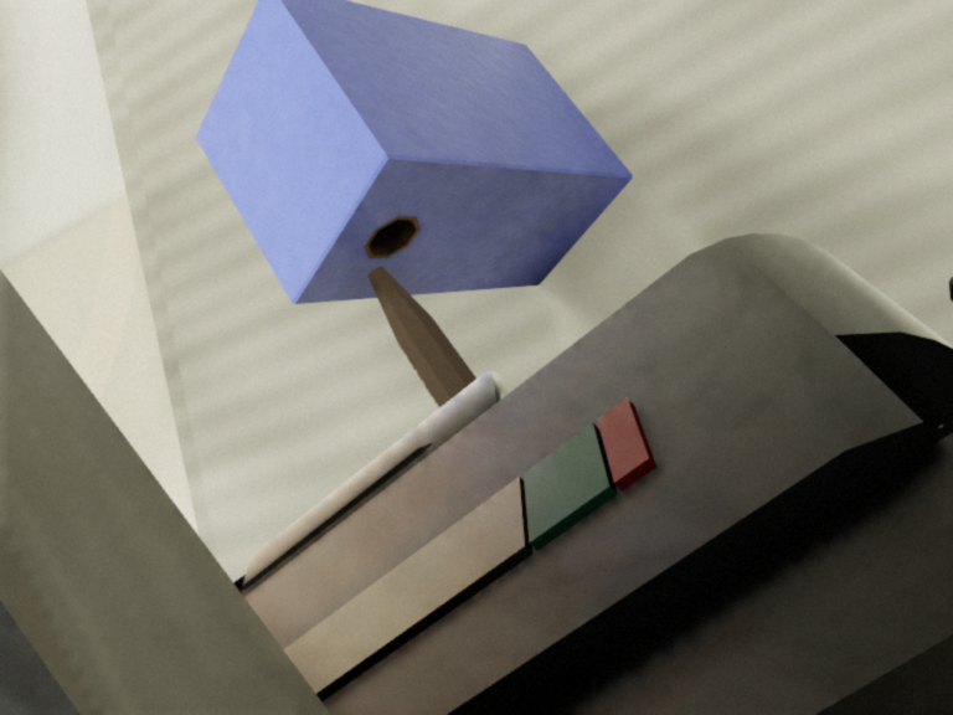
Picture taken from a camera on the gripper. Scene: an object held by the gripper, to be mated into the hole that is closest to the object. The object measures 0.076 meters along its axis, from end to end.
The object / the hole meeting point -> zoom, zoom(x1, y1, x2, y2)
zoom(250, 180, 510, 440)
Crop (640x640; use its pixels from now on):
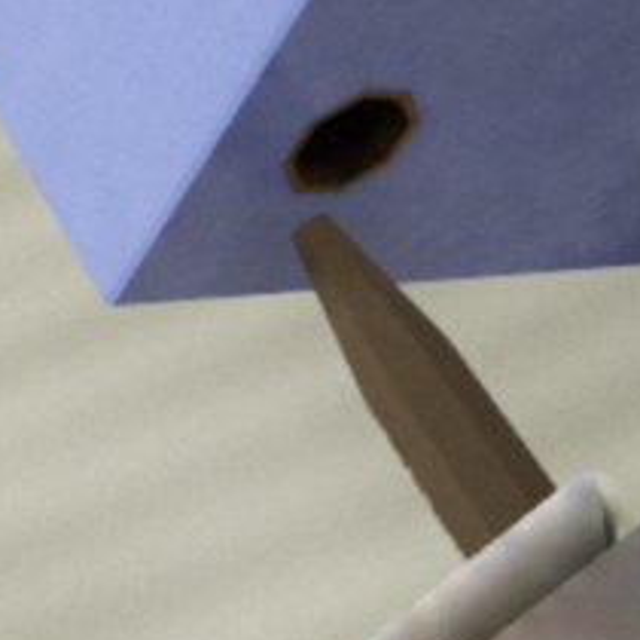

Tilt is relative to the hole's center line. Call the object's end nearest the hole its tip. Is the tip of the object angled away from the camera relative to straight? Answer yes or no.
no

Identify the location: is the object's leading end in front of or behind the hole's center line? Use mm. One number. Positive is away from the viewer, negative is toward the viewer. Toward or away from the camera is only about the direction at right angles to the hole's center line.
0.5

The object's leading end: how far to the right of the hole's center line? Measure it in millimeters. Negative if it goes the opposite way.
-5.3

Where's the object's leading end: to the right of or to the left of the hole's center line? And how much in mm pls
Left, 5.3 mm
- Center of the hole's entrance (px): (351, 142)
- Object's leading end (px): (307, 224)
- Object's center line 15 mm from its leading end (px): (432, 410)
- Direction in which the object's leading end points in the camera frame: [-0.55, -0.80, 0.24]
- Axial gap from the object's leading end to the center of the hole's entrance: 3.0 mm
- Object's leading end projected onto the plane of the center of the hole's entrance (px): (285, 190)
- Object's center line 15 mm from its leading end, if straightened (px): (422, 405)
